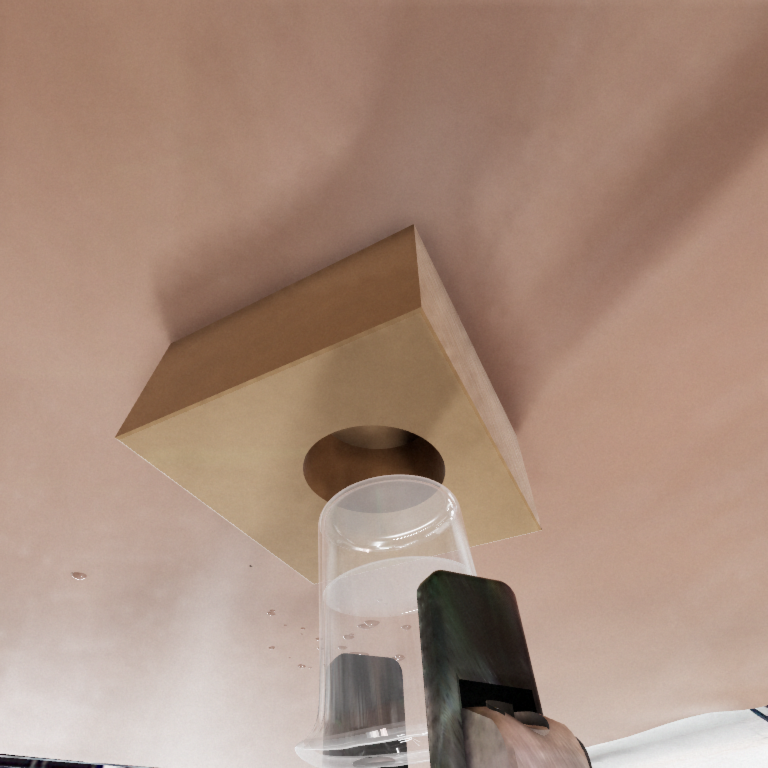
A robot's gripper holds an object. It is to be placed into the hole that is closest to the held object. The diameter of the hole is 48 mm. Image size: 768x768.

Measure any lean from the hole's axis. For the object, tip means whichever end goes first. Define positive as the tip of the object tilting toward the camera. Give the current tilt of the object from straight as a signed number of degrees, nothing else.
3.3
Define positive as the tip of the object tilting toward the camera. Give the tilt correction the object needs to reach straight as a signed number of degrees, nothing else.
-3.3
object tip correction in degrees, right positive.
6.8
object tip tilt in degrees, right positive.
-6.8
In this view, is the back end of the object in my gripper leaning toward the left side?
No
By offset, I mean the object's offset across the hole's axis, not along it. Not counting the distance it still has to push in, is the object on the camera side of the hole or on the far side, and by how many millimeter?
On the camera side, 0.9 mm.
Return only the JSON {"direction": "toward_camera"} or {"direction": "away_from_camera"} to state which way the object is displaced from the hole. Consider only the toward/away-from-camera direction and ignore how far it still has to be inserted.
{"direction": "toward_camera"}
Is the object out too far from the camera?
No
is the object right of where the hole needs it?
yes
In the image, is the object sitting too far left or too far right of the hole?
Right
